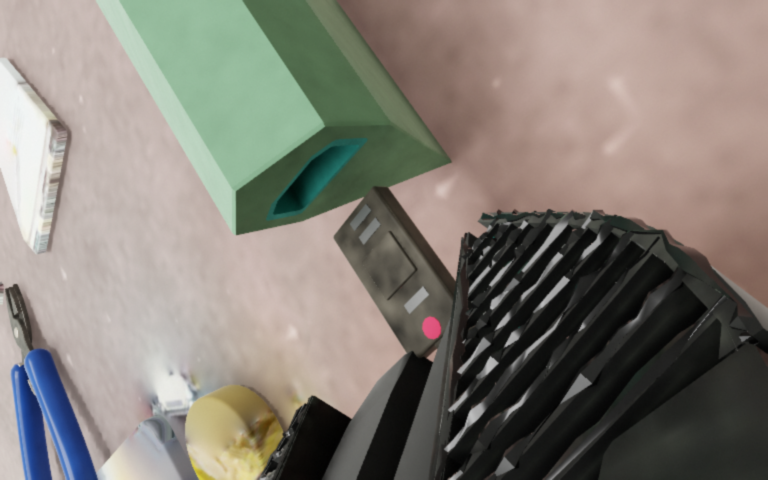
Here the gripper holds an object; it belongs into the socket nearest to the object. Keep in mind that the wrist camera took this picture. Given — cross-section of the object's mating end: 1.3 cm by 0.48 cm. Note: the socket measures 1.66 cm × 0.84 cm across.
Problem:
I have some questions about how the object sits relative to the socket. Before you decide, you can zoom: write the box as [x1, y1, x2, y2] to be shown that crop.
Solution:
[180, 110, 500, 430]
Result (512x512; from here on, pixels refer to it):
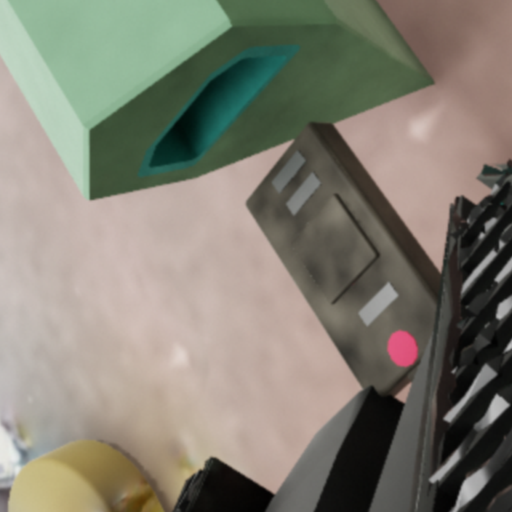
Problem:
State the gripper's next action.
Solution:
Tilt the object's tail end 11° away from the camera, pivoting on its leading end. Shift the object 4 mm left and 11 mm toward the camera. Then guide it straight in.
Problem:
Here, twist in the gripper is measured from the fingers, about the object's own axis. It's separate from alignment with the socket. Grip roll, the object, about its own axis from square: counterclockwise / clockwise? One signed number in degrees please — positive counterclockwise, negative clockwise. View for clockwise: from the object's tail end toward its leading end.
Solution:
-2
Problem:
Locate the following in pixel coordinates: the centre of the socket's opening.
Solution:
(210, 113)
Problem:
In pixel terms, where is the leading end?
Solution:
(285, 162)
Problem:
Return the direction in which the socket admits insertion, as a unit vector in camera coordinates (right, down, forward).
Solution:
[-0.54, -0.82, 0.22]
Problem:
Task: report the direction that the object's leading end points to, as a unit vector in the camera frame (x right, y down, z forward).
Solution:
[-0.52, -0.76, 0.39]
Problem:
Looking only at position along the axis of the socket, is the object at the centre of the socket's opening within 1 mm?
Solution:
No
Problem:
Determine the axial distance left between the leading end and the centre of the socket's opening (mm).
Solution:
5 mm
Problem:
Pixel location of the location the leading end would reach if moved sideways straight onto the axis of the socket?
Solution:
(236, 153)
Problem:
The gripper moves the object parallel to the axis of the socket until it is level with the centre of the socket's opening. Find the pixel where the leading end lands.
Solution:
(262, 127)
